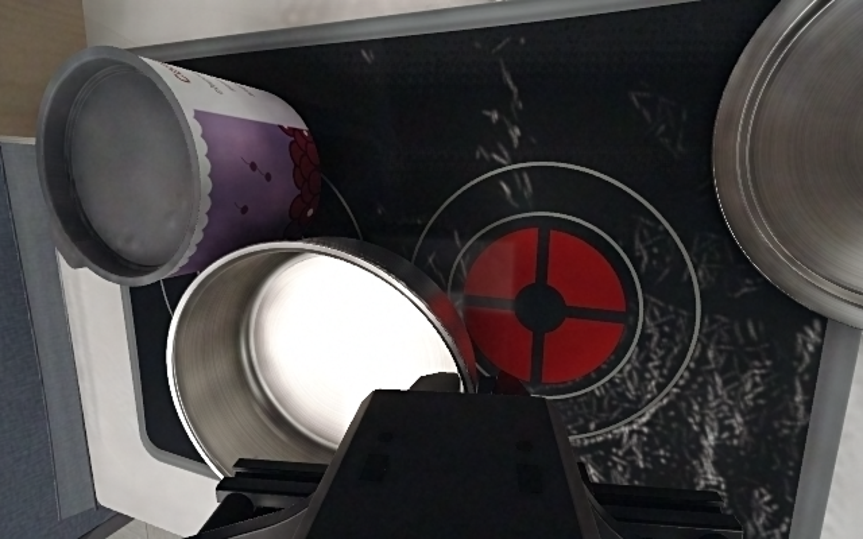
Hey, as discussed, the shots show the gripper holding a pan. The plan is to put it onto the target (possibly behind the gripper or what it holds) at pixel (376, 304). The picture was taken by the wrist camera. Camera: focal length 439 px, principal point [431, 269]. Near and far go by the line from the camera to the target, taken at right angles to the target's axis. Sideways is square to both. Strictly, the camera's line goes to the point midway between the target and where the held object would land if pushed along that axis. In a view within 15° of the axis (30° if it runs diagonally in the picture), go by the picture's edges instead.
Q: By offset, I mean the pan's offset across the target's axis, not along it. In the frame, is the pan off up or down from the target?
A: down
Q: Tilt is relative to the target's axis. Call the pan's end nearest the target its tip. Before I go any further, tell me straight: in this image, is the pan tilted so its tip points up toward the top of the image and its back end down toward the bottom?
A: Yes
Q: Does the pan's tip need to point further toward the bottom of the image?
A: Yes
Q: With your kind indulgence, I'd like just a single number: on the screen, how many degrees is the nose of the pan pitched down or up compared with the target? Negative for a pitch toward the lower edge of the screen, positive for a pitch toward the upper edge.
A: +9°
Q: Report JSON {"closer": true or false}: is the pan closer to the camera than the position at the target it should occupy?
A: {"closer": false}
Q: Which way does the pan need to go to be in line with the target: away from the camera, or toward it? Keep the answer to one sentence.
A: It needs to go toward the camera.
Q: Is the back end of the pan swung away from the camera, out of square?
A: No
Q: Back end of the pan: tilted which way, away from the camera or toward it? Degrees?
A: Toward the camera, 2°
